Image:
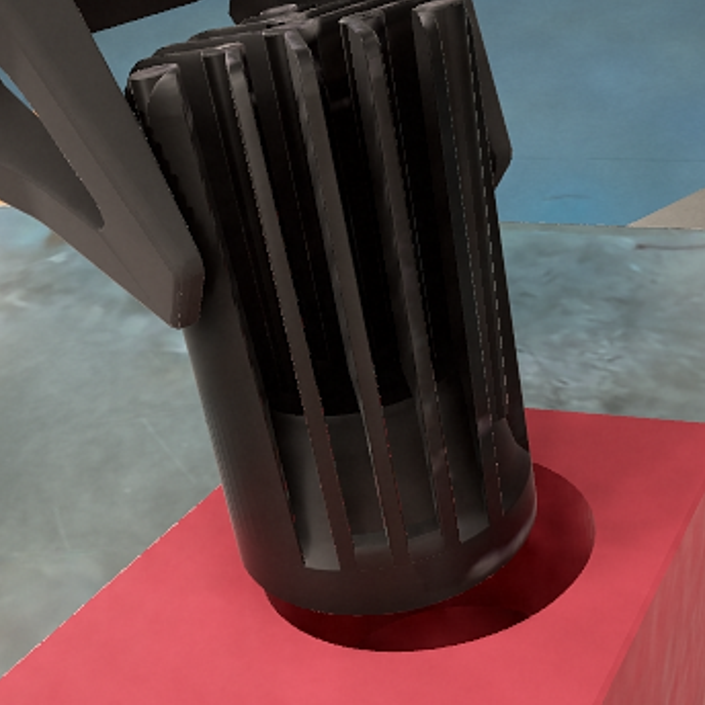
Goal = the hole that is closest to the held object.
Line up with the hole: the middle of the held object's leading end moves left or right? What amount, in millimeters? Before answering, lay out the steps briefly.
Leading end at (383, 513), hole at (422, 537)
Gap along the axis ≈ 1.7 mm
Pushed straight in, it lands at (385, 522)
Its miss has a component of 32.5 px left
Scale that way ≈ 6.16 px/mm
Offset = 32.5 / 6.16 = 5.3 mm
=> right, 5.3 mm

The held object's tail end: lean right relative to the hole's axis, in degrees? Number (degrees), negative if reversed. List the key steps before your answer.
Leading end at (383, 513)
50 mm back along its center line: (327, 223)
If it were straight, that would be at (318, 219)
The difference has a component of 8.4 px right
At about 7.24 px/mm, that's 8.4 / 7.24 = 1.2 mm
Its tail end leans asin(1.2 / 50) = 1° that way, so its leading end points left
=> 1

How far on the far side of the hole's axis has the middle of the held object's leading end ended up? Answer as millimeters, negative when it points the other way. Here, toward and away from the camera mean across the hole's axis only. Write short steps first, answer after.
Leading end at (383, 513), hole at (422, 537)
Gap along the axis ≈ 1.7 mm
Pushed straight in, it lands at (385, 522)
Its miss has a component of 22.0 px away from the camera
Scale that way ≈ 3.44 px/mm
Offset = 22.0 / 3.44 = 6.4 mm
=> 6.4

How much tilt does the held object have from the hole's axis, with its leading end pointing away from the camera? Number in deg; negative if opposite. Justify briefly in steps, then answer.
If it were straight, the held object would be seen about 57° from end-on
It's seen about 54° from end-on
Its tail end leans 57 - 54 = 3° towards the camera, so its leading end points away from the camera
=> 3
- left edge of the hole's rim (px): (260, 570)
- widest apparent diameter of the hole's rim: 337 px
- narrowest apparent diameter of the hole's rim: 194 px
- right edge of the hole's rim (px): (588, 503)
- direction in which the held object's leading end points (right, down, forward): [0.20, 0.83, 0.53]
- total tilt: 3°
